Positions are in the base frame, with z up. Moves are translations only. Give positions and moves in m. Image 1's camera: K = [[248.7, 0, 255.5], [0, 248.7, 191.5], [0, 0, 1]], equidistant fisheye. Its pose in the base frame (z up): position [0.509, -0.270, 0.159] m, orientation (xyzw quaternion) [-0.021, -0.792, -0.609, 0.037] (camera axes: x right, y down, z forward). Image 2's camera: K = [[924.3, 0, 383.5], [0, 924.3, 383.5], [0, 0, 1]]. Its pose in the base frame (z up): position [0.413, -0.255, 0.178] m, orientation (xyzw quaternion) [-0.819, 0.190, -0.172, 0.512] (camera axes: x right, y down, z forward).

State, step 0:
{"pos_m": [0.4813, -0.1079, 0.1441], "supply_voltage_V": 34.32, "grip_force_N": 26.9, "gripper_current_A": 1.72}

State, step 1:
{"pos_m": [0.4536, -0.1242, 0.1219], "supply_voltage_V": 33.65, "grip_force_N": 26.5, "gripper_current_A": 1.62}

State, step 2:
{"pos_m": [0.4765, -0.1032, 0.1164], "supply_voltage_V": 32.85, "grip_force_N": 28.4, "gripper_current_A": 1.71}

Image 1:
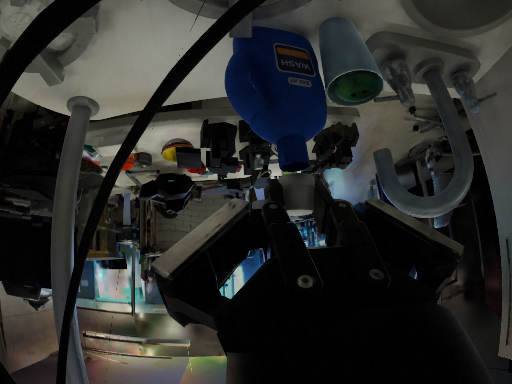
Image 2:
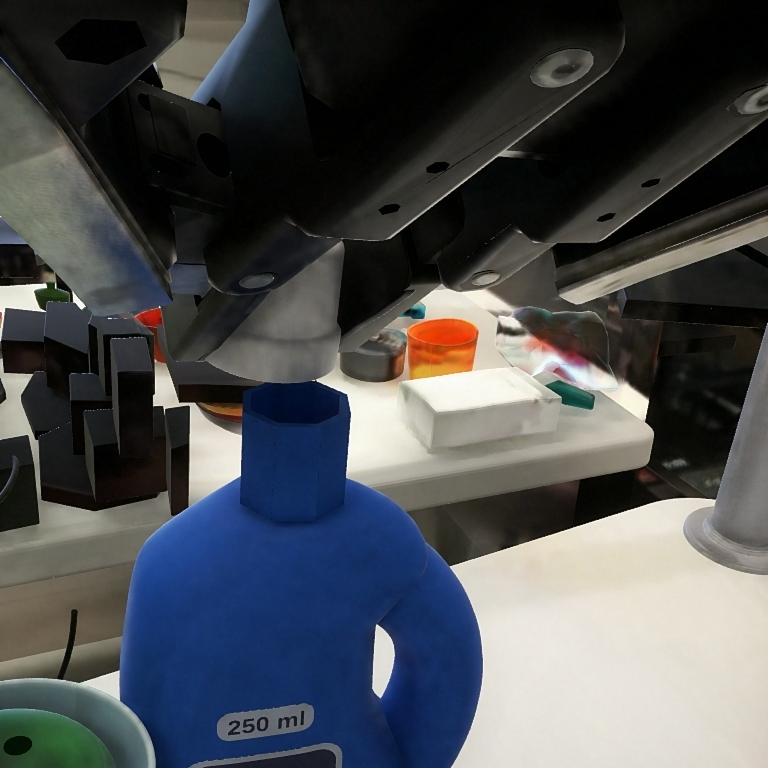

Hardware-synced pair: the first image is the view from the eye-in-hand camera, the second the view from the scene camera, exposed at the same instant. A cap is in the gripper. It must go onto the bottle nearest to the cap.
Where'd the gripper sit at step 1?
[0.4536, -0.1242, 0.1219]
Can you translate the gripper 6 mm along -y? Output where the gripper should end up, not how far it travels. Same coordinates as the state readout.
[0.4765, -0.1092, 0.1164]
